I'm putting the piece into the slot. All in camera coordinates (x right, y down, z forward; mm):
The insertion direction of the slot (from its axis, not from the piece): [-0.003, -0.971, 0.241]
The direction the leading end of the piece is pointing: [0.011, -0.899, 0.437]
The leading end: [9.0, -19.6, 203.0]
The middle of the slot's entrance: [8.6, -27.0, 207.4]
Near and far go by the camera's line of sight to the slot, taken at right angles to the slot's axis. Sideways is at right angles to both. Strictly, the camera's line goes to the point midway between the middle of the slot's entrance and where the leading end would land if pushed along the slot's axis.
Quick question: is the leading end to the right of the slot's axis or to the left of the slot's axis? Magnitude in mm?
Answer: Right, 1 mm
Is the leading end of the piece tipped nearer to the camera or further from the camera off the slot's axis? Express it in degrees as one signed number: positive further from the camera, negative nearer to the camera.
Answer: 12.0
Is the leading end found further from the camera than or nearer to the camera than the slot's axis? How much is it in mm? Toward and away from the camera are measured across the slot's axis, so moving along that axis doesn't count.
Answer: Nearer, 2 mm
